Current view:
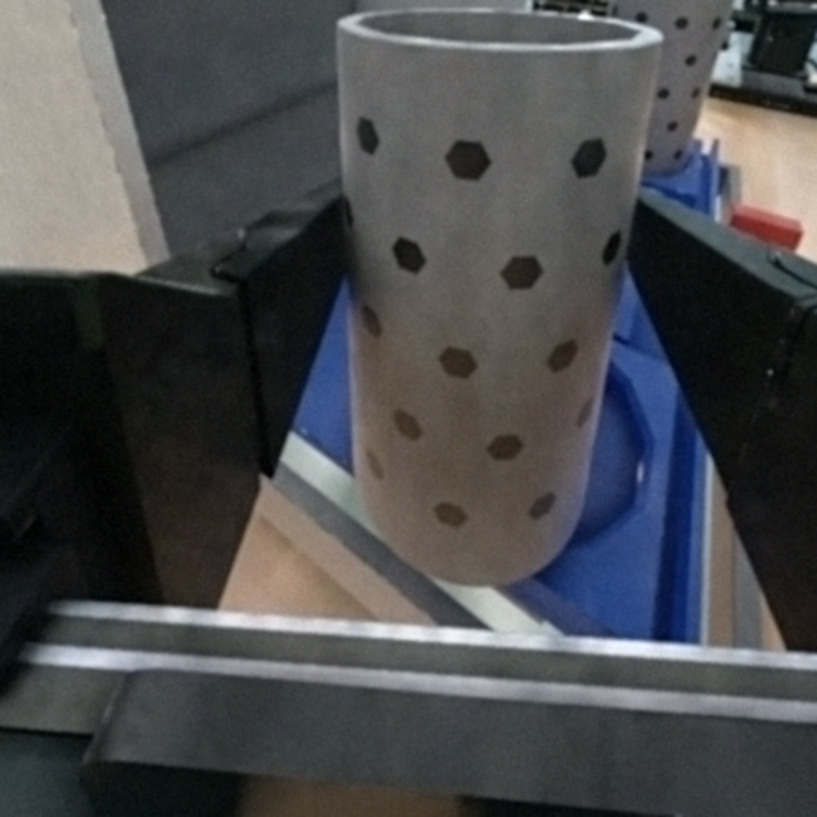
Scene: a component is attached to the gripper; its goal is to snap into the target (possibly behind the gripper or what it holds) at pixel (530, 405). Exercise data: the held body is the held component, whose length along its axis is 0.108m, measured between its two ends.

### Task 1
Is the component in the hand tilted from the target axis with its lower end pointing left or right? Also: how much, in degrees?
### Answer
Right, 2°

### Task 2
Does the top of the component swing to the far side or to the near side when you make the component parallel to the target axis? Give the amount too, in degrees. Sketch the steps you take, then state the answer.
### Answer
If it were straight, the component would be seen about 30° from end-on
It's seen about 37° from end-on
Its top leans 37 - 30 = 7° to the far side, so its lower end points to the near side
Answer: Near side, 7°

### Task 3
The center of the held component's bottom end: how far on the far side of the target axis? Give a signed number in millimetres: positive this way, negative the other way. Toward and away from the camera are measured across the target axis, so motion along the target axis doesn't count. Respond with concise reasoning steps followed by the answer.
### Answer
Lower end at (467, 445), target at (530, 405)
Gap along the axis ≈ 5.6 mm
Pushed straight in, it lands at (466, 458)
Its miss has a component of 69.4 px to the near side
Scale that way ≈ 3.63 px/mm
Offset = 69.4 / 3.63 = 19.1 mm
Answer: -19.1
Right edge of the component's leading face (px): (584, 478)
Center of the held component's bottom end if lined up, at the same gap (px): (532, 393)
